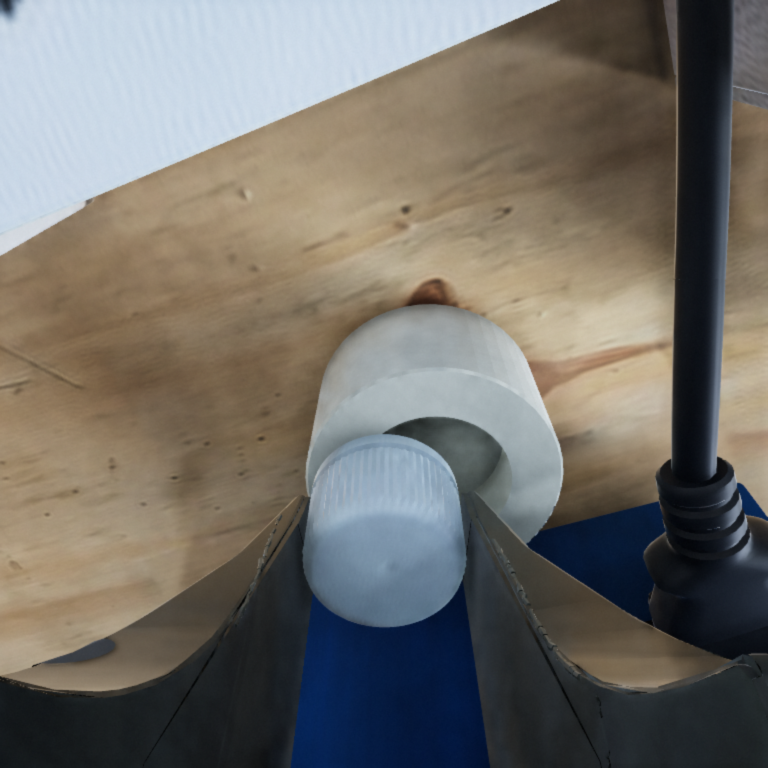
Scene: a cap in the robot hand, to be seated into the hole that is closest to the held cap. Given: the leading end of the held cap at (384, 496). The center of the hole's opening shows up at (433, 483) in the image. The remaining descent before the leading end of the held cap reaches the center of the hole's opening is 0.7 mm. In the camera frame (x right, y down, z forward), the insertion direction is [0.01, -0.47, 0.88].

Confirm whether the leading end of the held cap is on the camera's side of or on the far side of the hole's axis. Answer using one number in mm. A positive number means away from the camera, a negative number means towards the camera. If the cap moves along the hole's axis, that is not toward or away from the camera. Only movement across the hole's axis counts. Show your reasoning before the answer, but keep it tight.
Leading end at (384, 496), hole at (433, 483)
Gap along the axis ≈ 0.7 mm
Pushed straight in, it lands at (384, 494)
Its miss has a component of 9.4 px away from the camera
Scale that way ≈ 3.72 px/mm
Offset = 9.4 / 3.72 = 2.5 mm
=> 2.5

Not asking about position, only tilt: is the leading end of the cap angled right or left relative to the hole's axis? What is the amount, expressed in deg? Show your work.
Leading end at (384, 496)
20 mm back along its center line: (384, 558)
If it were straight, that would be at (383, 560)
The difference has a component of 0.4 px right
At about 5.19 px/mm, that's 0.4 / 5.19 = 0.1 mm
Its rear end leans asin(0.1 / 20) = 0° that way
=> 0°
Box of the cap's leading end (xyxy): [312, 433, 457, 553]
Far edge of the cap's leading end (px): (388, 553)
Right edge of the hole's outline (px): (512, 480)
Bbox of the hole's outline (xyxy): [356, 416, 511, 543]
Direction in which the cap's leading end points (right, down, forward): [0.01, -0.45, 0.89]
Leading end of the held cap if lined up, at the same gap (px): (434, 485)
